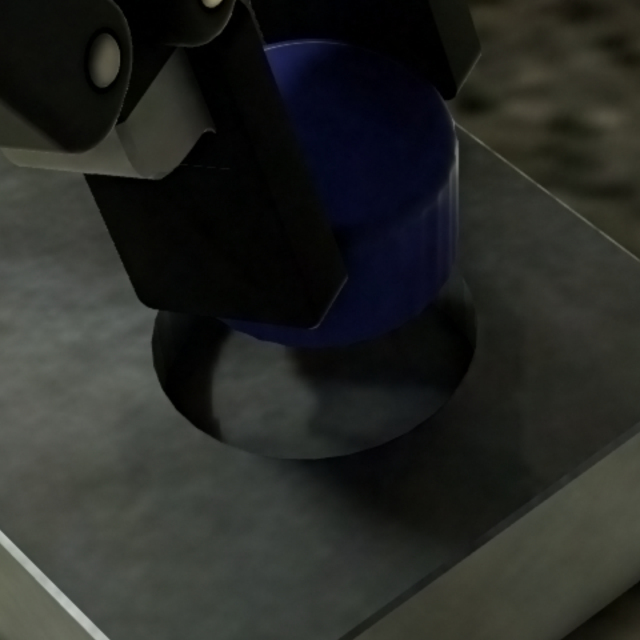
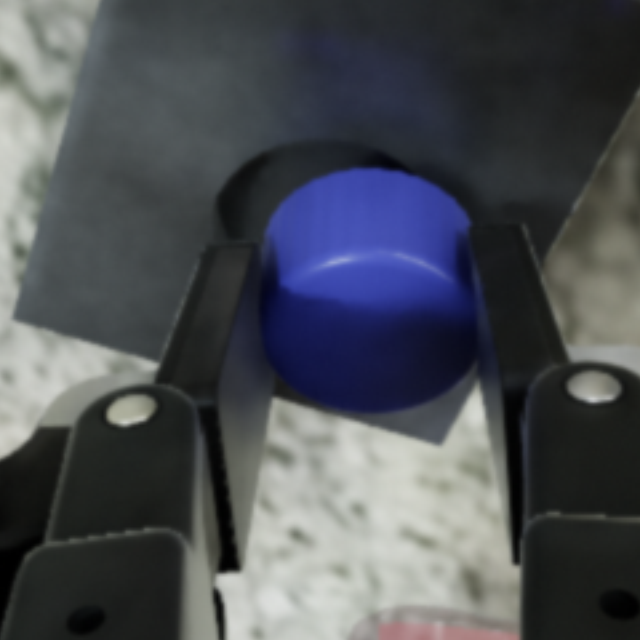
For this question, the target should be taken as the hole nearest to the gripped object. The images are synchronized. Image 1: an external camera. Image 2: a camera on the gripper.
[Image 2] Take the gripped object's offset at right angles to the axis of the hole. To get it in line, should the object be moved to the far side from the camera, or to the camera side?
To the far side from the camera, 3.0 mm.
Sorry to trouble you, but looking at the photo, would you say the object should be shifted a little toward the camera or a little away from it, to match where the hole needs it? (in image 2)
away
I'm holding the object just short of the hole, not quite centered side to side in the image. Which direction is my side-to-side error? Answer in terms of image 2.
Rightward.
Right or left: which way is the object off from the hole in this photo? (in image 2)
It's off to the right.
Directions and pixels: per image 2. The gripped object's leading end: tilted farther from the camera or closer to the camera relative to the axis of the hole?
closer
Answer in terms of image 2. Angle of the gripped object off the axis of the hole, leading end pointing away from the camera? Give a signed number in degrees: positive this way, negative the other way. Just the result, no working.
-4.6
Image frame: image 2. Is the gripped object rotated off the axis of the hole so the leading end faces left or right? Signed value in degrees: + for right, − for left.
-0.3
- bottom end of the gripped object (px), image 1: (315, 237)
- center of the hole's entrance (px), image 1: (313, 332)
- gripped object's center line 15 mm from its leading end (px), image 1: (313, 143)
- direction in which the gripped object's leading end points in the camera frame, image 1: [0.07, 0.64, 0.77]
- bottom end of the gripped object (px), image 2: (369, 254)
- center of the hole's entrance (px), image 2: (325, 239)
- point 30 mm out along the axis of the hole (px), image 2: (318, 383)
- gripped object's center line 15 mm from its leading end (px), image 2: (370, 332)
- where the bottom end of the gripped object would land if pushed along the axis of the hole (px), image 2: (369, 224)
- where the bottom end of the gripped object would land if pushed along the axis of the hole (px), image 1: (320, 283)
